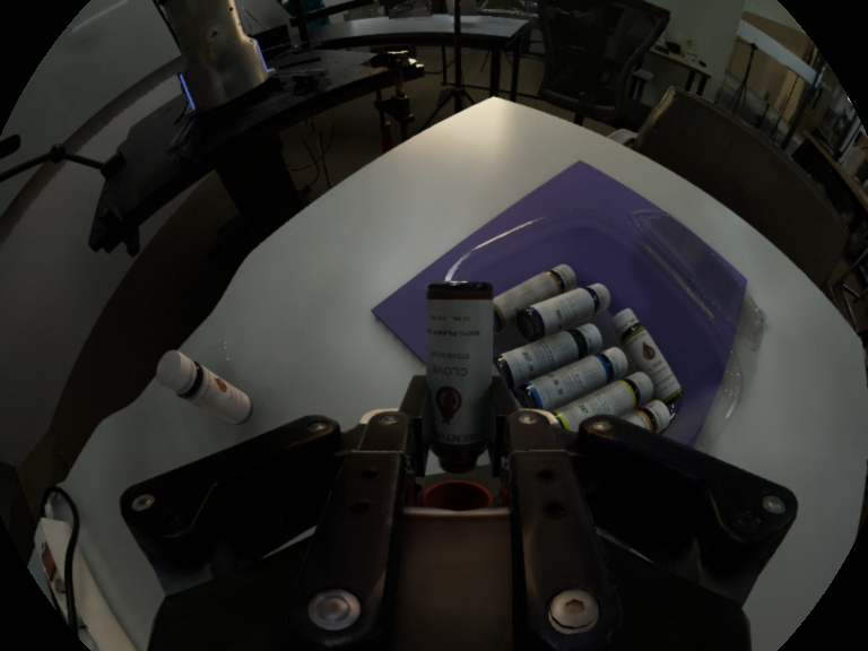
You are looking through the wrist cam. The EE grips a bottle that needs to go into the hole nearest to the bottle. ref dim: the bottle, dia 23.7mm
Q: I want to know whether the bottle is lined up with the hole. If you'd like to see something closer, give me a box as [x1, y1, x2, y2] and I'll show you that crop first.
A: [200, 180, 610, 590]
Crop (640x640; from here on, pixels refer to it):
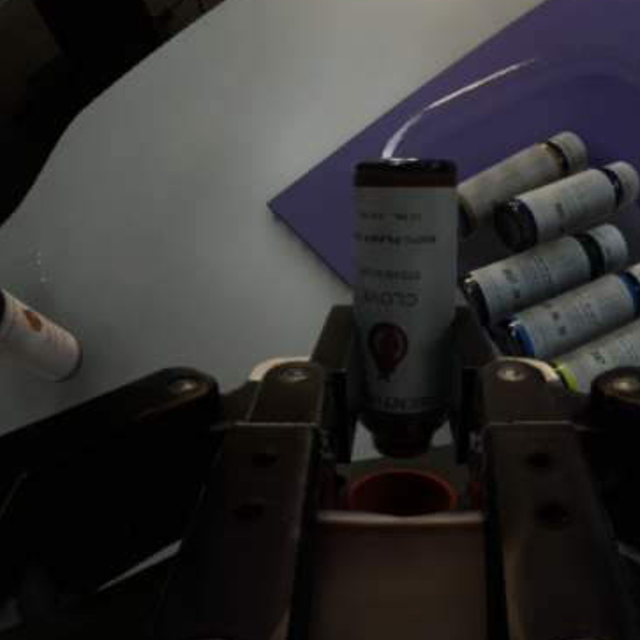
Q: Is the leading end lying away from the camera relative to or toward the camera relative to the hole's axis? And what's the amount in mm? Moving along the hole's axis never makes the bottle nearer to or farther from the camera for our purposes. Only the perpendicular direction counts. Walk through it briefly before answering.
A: Leading end at (401, 442), hole at (401, 497)
Gap along the axis ≈ 12.3 mm
Pushed straight in, it lands at (399, 481)
Its miss has a component of 15.9 px away from the camera
Scale that way ≈ 2.14 px/mm
Offset = 15.9 / 2.14 = 7.4 mm
Answer: away, 7.4 mm
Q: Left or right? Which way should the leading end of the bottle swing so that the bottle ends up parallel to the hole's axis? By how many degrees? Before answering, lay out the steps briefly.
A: Leading end at (401, 442)
50 mm back along its center line: (404, 247)
If it were straight, that would be at (409, 247)
The difference has a component of 4.7 px left
At about 4.38 px/mm, that's 4.7 / 4.38 = 1.1 mm
Its rear end leans asin(1.1 / 50) = 1° that way, so its leading end points right
Answer: left, 1°
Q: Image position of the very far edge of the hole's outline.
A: (403, 471)
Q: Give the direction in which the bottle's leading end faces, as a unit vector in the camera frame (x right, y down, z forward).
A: [0.00, 0.99, 0.10]
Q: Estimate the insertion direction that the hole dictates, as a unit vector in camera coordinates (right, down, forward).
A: [-0.02, 1.00, 0.09]
